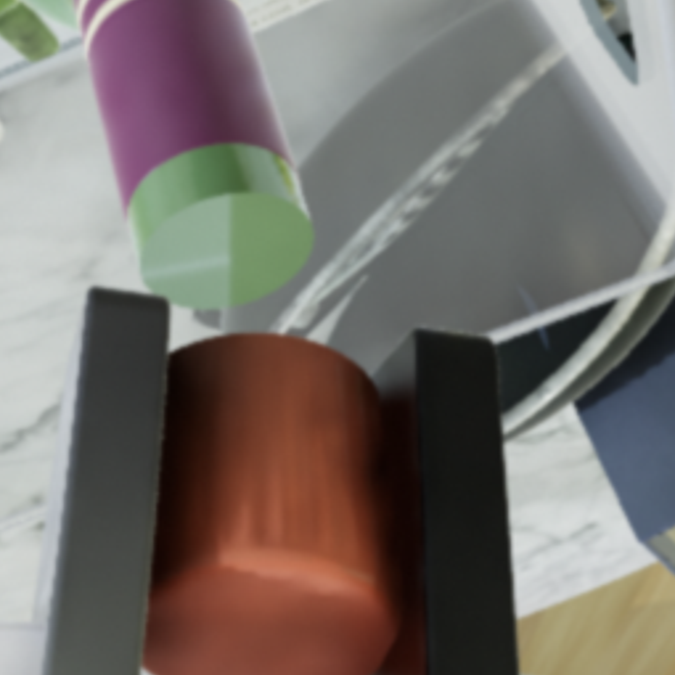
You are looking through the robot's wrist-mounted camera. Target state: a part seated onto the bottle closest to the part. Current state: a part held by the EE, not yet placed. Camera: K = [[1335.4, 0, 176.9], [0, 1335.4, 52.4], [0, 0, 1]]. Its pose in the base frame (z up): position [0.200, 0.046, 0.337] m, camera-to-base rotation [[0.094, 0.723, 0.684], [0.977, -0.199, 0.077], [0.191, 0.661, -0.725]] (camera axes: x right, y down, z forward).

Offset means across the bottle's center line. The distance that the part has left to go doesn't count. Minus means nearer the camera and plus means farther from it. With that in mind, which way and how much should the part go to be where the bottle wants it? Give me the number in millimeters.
+11.8 mm
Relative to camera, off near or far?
Near
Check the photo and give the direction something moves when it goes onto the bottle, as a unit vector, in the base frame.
[0.00, 0.00, -1.00]
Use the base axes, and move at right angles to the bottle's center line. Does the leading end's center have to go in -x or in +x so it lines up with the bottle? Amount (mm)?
11.5 mm +x
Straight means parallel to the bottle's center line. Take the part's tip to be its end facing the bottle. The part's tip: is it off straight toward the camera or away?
Away, by 6°.
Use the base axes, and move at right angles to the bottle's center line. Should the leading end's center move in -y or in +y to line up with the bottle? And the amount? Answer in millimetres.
3.0 mm +y
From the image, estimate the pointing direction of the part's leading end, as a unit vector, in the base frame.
[0.09, 0.19, -0.98]
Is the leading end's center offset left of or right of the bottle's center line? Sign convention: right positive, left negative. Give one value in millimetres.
-1.8
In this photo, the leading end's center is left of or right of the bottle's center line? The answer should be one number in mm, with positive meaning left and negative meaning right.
1.8
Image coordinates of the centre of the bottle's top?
(227, 254)
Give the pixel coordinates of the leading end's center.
(253, 413)
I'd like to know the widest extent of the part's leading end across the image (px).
256
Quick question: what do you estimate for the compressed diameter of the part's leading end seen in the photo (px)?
157
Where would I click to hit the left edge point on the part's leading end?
(128, 428)
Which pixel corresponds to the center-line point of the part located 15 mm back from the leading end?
(259, 560)
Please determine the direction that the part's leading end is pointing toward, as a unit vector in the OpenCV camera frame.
[0.01, -0.62, 0.78]
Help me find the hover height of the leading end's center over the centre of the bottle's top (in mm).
27.8
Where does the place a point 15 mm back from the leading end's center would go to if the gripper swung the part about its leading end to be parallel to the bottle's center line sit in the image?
(294, 564)
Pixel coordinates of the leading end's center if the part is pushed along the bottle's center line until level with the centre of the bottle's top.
(193, 193)
